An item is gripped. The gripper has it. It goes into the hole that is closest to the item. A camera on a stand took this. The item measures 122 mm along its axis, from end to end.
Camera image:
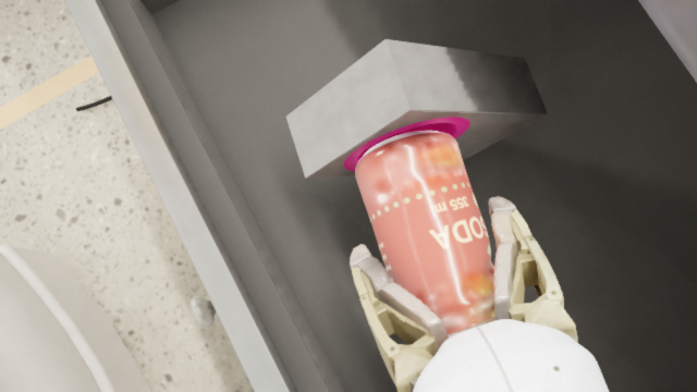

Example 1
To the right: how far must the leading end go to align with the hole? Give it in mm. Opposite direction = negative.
+3.2
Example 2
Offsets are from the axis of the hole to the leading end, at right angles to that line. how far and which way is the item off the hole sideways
3.2 mm left
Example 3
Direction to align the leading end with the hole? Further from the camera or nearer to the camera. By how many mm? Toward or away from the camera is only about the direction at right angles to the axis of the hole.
Unclear from this view: somewhere between 3.0 mm further and 14.0 mm further. I'd look again from closer, or from another side.
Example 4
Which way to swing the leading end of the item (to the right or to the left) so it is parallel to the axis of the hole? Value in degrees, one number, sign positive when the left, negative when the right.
0
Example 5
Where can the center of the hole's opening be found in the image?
[406, 145]
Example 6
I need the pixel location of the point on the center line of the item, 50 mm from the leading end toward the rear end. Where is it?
[427, 220]
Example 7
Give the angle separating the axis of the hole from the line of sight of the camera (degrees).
75°
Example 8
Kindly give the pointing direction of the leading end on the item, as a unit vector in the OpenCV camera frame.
[-0.30, -0.93, 0.22]
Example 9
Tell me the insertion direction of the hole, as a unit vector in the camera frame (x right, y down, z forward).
[-0.30, -0.93, 0.22]
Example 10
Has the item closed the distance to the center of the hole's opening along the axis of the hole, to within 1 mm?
Yes
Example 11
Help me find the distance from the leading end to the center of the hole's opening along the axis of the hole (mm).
0.1 mm
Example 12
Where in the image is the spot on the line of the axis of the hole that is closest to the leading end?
[407, 145]
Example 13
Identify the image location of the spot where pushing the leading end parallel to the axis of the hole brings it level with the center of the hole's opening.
[401, 144]
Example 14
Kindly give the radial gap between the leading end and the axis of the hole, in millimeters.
6.8 mm
